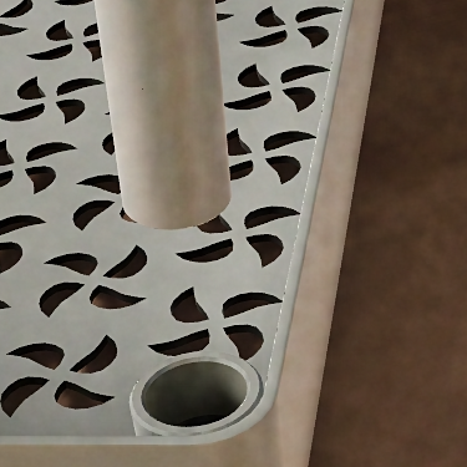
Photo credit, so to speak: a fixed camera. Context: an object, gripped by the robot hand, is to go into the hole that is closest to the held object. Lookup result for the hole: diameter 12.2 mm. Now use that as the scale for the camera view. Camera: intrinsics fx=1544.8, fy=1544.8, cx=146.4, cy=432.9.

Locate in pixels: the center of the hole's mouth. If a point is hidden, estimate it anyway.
(195, 391)

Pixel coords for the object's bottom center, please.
(177, 200)

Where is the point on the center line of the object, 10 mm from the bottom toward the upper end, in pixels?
(168, 121)

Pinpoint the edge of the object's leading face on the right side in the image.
(231, 192)

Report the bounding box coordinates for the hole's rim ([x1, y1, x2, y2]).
[145, 359, 246, 424]

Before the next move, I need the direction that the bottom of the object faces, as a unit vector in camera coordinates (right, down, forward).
[0.11, 0.74, 0.66]

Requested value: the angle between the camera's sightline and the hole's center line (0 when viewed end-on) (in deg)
52

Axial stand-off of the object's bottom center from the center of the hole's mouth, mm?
24.2 mm

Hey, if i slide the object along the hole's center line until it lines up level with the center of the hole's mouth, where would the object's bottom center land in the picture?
(206, 369)

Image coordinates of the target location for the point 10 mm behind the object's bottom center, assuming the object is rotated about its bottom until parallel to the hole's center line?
(163, 121)

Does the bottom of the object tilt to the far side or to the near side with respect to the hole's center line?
Far side

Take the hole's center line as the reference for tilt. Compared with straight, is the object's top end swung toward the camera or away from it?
The top end is swung toward the camera.

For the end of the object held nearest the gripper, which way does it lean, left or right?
right

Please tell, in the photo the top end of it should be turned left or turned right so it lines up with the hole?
left

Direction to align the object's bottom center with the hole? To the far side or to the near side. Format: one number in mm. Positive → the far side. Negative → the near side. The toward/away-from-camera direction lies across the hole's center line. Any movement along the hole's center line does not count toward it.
-3.8

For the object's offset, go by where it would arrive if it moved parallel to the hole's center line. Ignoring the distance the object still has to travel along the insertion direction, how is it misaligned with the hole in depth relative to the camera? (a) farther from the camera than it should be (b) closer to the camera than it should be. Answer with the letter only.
a
